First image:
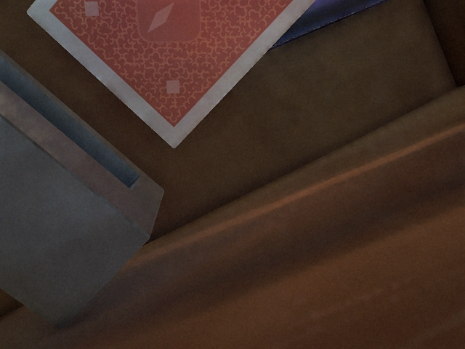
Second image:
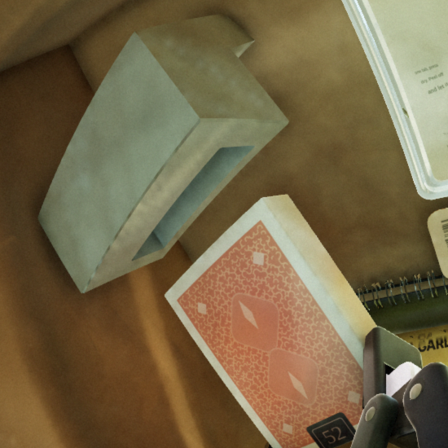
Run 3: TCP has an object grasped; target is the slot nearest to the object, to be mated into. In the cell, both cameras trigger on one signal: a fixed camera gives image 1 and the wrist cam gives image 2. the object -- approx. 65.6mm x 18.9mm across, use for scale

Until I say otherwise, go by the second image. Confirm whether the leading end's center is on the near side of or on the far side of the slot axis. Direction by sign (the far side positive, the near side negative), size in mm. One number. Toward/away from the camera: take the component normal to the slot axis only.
6.7

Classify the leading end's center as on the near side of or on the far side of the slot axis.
far side

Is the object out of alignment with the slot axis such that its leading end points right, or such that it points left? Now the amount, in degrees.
right, 1°

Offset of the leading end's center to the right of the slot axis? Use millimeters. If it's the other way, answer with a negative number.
1.6

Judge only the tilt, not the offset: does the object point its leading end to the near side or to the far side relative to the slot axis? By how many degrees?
far side, 1°

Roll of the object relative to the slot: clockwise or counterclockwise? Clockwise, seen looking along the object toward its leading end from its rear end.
clockwise

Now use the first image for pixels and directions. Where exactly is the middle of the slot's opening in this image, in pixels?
(62,120)

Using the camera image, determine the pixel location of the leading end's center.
(110,83)

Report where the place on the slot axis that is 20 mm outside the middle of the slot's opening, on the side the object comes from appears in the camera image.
(99,78)

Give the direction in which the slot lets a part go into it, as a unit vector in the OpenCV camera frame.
[-0.69, 0.71, 0.12]

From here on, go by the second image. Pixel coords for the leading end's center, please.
(219,246)

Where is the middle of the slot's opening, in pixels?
(186,205)

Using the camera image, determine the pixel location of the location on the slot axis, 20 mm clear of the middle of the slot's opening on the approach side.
(214,245)

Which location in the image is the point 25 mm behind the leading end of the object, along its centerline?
(254,297)

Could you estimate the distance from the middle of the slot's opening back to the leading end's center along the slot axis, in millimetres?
20.1 mm

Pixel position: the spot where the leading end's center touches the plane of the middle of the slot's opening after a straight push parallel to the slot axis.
(192,207)

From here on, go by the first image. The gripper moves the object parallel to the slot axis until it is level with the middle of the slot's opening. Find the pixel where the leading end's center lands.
(74,123)

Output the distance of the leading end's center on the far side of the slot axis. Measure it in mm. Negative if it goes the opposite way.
5.7

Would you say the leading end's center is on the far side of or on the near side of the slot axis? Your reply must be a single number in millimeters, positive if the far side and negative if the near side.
5.7
